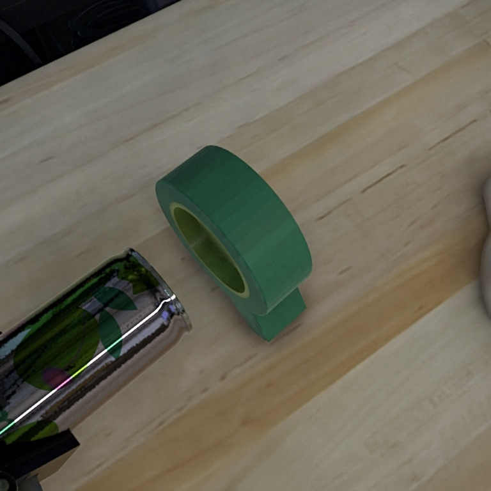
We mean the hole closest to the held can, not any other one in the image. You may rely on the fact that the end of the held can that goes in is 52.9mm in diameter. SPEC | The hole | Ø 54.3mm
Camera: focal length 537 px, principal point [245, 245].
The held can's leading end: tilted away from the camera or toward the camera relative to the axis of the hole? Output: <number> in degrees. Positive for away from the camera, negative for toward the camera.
3

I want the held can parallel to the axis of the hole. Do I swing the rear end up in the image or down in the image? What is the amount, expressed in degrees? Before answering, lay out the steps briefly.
Leading end at [159, 288]
50 mm back along its center line: [71, 356]
If it were straight, that would be at [73, 358]
The difference has a component of 2.5 px up in the image
At about 2.2 px/mm, that's 2.5 / 2.2 = 1.1 mm
Its rear end leans asin(1.1 / 50) = 1° that way, so its leading end points down in the image
So: down, 1°
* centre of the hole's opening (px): [208, 251]
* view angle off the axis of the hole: 77°
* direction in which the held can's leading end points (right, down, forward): [0.74, -0.58, 0.33]
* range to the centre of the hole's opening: 26.9 cm

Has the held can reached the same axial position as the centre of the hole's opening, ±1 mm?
no
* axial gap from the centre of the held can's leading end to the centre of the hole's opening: 30.8 mm
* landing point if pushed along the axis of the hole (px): [207, 250]
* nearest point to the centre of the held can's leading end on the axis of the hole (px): [160, 290]
